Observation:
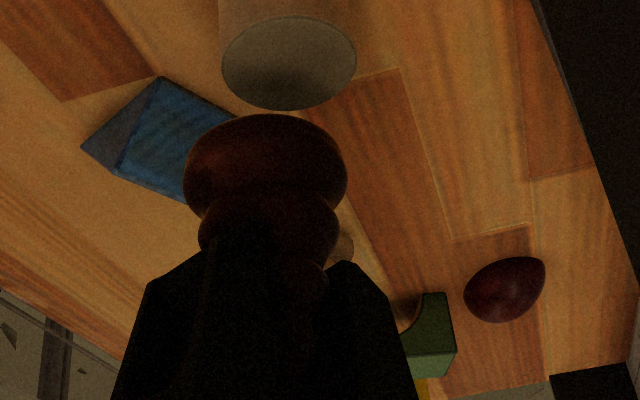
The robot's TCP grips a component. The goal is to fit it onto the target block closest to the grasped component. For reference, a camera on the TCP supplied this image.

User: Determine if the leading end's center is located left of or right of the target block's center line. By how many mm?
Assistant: 7.0 mm left
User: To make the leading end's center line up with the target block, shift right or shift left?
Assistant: Right
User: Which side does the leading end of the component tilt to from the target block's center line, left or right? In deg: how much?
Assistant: 0.1° right
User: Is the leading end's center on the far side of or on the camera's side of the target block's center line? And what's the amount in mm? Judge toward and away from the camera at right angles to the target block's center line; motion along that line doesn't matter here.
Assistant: 10.4 mm to the far side
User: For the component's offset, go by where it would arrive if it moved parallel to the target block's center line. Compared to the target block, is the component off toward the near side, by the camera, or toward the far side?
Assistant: Toward the far side, 10.4 mm.
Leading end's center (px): (263, 154)
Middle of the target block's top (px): (289, 68)
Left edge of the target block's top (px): (220, 74)
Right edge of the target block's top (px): (358, 63)
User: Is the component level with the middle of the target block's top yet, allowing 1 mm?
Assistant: No
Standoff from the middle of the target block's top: 13.7 mm
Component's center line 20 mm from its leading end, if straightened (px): (269, 236)
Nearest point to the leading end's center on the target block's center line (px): (295, 120)
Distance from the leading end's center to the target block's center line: 12.5 mm
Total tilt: 0.1°
